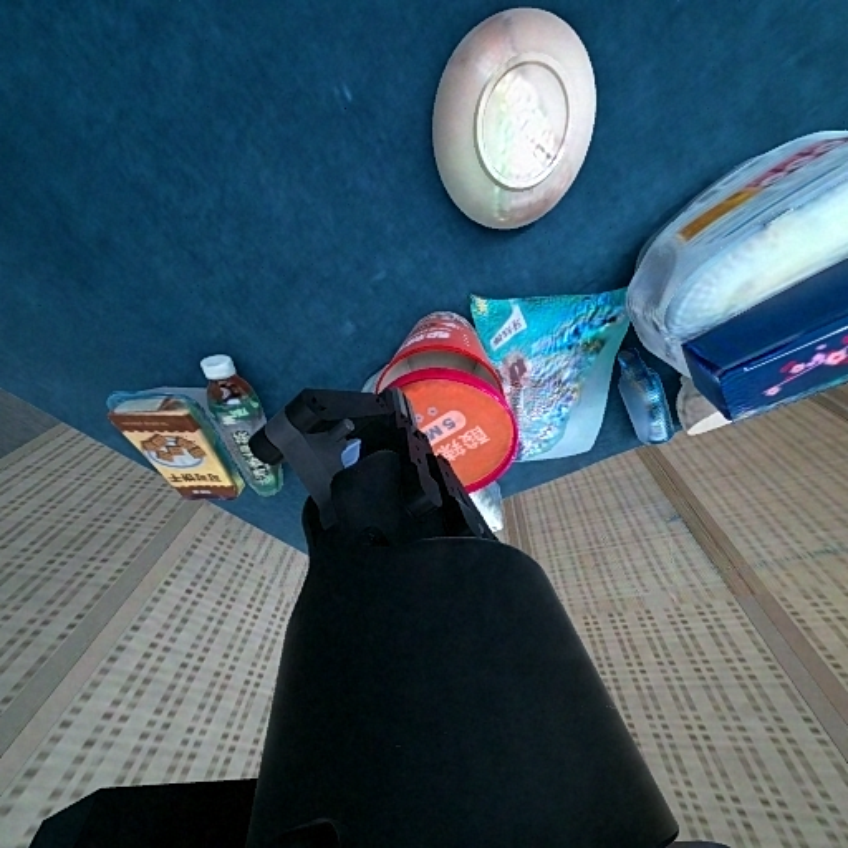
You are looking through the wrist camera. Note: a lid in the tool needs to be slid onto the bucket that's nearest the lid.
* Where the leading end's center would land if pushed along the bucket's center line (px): (441, 417)
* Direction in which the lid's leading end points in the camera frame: [-0.05, -0.62, 0.78]
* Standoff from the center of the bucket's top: 2.31 cm
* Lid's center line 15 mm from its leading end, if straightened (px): (439, 447)
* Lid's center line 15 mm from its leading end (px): (442, 447)

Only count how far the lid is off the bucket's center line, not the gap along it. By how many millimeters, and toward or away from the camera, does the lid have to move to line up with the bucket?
7.9 mm toward the camera.

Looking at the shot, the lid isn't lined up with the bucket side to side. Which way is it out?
Right
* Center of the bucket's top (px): (438, 409)
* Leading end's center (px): (440, 434)

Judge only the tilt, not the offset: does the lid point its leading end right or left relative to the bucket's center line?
Left
